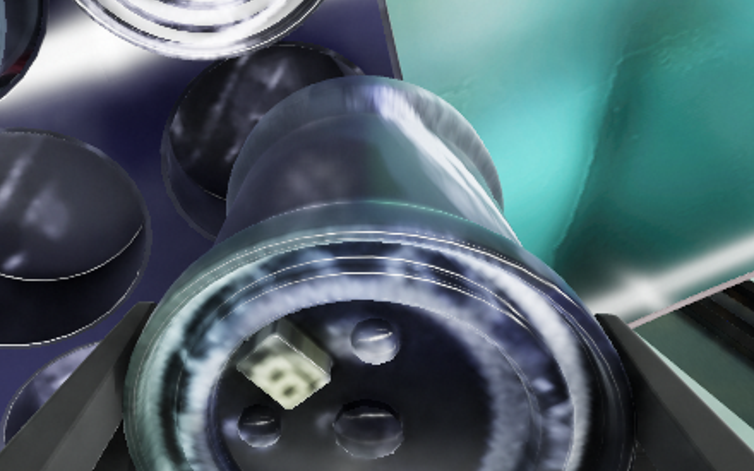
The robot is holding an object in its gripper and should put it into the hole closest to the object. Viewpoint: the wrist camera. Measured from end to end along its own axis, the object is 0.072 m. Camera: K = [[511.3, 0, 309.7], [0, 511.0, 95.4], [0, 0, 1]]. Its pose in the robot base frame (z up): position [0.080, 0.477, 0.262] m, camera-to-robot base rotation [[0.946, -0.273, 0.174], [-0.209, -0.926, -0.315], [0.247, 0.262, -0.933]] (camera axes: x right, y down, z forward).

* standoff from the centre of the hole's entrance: 35 mm

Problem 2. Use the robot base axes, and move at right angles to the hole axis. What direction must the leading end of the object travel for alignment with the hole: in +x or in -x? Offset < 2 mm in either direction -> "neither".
-x

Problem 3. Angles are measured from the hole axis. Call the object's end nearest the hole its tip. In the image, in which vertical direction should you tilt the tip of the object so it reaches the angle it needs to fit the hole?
Down
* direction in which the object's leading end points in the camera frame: [0.08, -0.30, 0.95]
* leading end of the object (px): (361, 197)
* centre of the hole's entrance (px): (280, 152)
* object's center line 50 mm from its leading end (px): (365, 332)

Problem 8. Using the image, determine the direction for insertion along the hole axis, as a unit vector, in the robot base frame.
[0.00, 0.00, -1.00]

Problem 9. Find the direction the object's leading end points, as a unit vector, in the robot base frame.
[0.32, -0.03, -0.95]

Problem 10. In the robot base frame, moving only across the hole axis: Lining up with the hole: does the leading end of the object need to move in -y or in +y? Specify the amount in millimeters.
+y, 4 mm
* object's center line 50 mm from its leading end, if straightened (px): (454, 318)

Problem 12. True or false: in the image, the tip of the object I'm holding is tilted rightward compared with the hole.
True
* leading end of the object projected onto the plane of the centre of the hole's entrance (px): (325, 150)

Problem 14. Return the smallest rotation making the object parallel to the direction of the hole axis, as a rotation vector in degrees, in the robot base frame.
[2, 19, 0]
